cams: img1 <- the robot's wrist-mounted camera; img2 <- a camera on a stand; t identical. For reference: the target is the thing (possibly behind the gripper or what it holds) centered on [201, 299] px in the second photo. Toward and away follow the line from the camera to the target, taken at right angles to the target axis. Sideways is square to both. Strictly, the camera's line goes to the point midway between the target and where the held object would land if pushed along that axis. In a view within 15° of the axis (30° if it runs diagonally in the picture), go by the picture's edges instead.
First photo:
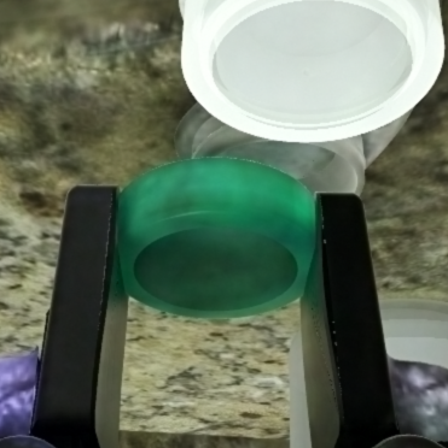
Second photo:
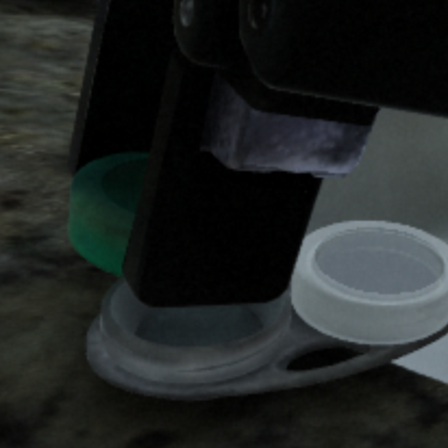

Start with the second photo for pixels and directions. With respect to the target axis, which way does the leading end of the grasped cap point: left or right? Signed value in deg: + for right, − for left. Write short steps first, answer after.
Leading end at (184, 237)
10 mm back along its center line: (191, 185)
If it were straight, that would be at (183, 185)
The difference has a component of 7.7 px right
At about 7.28 px/mm, that's 7.7 / 7.28 = 1.1 mm
Its tail end leans asin(1.1 / 10) = 6° that way, so its leading end points left
Answer: -6
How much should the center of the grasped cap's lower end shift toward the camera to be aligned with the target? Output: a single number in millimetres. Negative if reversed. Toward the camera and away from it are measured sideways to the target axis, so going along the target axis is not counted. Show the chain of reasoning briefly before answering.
The second photo: leading end at (184, 237), target at (201, 299)
The first photo: leading end at (216, 220), target at (277, 186)
Let g be the gap along the axis, d the offset away from the second photo's camera, and s the offset to the right in the second photo
s ≈ -2.3 mm
In the second photo it looks 10.5 mm out along the axis: 0.81 g + 0.59 d + 0.01 s = 10.5
In the first photo it looks -9.2 mm across the axis (right is positive): -0.93 d + 0.38 s = -9.2
Solving: g = 6.5 mm, d = 9.0 mm
Answer: +9.0
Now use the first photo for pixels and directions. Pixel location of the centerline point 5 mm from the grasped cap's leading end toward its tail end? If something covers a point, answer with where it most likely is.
(215, 248)
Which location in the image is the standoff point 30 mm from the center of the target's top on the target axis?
(278, 374)
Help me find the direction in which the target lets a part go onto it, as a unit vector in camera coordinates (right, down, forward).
[0.02, -0.89, 0.46]
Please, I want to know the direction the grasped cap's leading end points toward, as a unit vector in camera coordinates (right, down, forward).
[-0.01, -0.84, 0.55]
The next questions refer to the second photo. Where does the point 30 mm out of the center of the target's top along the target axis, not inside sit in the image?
(201, 134)
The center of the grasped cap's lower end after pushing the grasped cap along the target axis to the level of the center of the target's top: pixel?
(185, 269)
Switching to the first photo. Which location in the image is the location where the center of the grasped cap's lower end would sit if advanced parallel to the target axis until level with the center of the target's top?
(217, 183)
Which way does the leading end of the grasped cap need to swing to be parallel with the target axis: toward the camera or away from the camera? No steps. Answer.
Toward
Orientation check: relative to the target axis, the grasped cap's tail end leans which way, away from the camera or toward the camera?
Toward
